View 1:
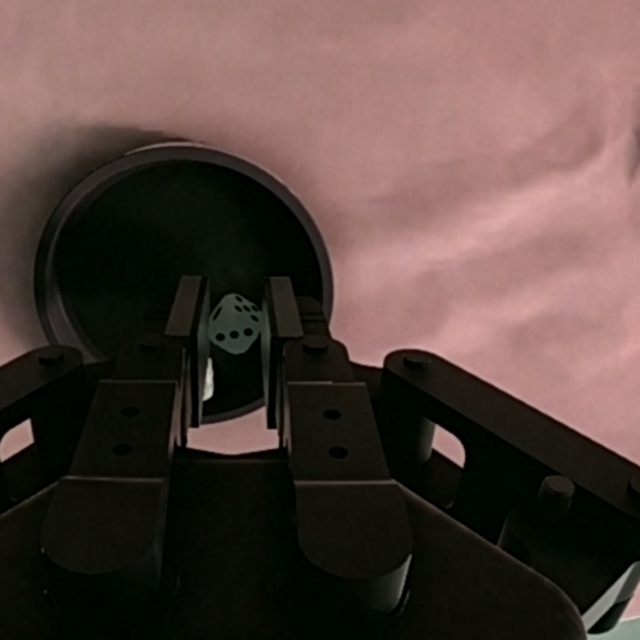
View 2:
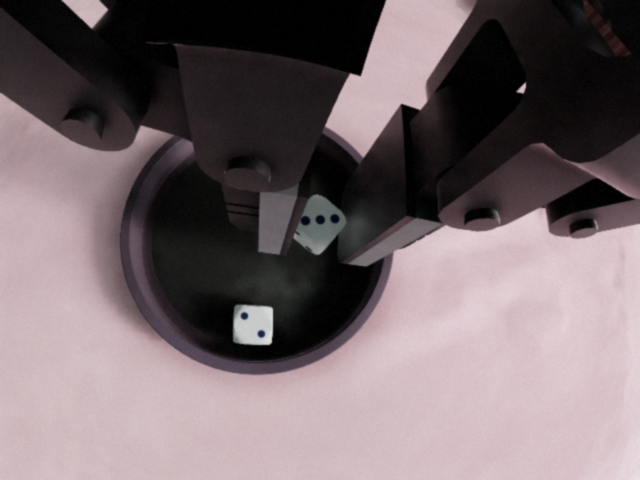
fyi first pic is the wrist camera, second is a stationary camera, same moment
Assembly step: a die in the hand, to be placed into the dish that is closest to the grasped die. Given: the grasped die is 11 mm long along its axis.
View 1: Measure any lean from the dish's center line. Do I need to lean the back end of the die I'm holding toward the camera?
Yes.
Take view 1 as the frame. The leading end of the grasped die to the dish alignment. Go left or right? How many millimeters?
15.0 mm left
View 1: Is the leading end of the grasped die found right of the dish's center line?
yes
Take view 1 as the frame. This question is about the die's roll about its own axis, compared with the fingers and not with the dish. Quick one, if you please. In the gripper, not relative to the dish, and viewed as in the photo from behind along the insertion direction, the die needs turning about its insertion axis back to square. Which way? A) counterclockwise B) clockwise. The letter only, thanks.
A
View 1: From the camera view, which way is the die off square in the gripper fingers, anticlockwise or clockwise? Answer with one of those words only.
clockwise
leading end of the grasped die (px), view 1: (235, 313)
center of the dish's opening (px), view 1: (180, 299)
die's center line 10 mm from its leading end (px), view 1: (234, 333)
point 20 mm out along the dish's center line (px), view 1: (172, 332)
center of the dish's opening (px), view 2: (257, 223)
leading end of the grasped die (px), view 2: (312, 229)
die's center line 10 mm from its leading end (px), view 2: (319, 220)
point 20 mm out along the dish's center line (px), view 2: (258, 195)
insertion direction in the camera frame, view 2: [-0.20, 0.26, 0.94]
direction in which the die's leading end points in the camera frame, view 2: [-0.19, 0.18, 0.97]
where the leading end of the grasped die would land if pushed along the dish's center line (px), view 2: (309, 235)
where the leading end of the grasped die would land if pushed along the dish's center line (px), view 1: (235, 304)
